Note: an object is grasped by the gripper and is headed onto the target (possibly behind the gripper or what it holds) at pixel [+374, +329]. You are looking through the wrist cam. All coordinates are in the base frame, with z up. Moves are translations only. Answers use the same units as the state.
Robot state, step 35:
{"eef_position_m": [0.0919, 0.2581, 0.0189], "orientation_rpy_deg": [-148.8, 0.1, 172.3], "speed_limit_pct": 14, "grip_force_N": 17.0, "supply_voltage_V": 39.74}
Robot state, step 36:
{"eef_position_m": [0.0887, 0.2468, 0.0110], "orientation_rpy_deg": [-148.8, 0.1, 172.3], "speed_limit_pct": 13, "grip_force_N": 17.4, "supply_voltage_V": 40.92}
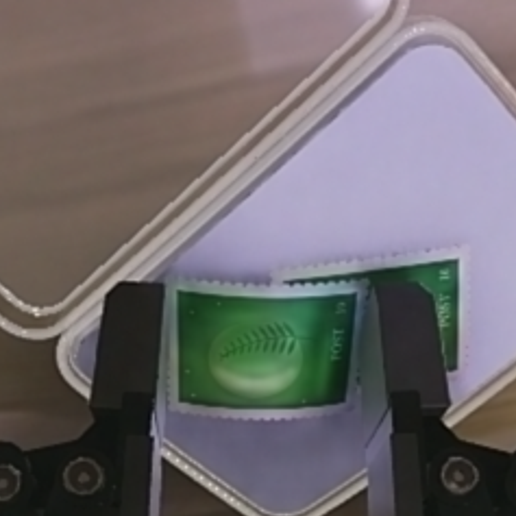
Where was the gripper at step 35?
[0.0919, 0.2581, 0.0189]

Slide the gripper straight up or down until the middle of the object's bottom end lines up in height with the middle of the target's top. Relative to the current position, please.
[0.0000, 0.0000, -0.0001]

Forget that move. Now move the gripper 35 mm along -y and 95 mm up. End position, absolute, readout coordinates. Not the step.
[0.0887, 0.2118, 0.1060]
